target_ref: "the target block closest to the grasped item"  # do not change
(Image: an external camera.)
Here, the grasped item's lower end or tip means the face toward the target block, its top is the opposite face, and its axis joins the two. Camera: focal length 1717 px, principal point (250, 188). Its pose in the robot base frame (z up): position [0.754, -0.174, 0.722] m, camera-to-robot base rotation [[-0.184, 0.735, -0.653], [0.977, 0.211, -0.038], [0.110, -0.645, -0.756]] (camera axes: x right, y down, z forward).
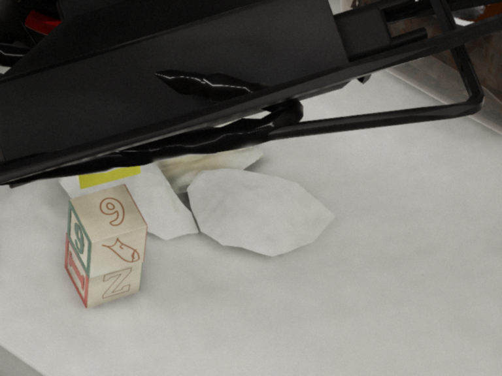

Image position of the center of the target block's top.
(108, 212)
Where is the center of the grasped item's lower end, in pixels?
(93, 134)
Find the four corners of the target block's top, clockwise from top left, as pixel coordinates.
(67, 199), (125, 182), (148, 225), (90, 243)
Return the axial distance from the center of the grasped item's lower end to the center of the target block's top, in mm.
41.3
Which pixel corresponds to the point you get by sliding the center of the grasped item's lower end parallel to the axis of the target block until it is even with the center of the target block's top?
(90, 189)
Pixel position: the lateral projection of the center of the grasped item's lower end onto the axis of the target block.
(112, 157)
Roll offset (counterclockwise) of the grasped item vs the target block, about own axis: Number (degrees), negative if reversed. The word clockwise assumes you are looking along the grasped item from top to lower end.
-6
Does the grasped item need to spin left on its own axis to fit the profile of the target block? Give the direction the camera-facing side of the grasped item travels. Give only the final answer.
No
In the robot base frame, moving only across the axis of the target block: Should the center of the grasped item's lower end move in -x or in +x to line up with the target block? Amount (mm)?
12.2 mm +x
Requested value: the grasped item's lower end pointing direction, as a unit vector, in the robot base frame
[-0.08, 0.09, -0.99]
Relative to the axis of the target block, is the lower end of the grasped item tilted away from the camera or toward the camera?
Away
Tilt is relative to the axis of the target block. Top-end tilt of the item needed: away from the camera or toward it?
The top end needs tilting 4° away from the camera.
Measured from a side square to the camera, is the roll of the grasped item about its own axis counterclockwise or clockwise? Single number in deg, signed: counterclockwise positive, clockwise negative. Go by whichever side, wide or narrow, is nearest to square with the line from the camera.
11
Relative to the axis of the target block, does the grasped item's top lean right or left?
Left
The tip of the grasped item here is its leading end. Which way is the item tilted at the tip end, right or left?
Right
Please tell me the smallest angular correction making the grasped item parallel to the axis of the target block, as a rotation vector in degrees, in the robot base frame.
[-5, -5, 0]
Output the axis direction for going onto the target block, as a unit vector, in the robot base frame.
[0.00, 0.00, -1.00]
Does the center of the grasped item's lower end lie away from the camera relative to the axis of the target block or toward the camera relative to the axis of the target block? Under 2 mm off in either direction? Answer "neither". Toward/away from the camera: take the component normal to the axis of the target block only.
Away
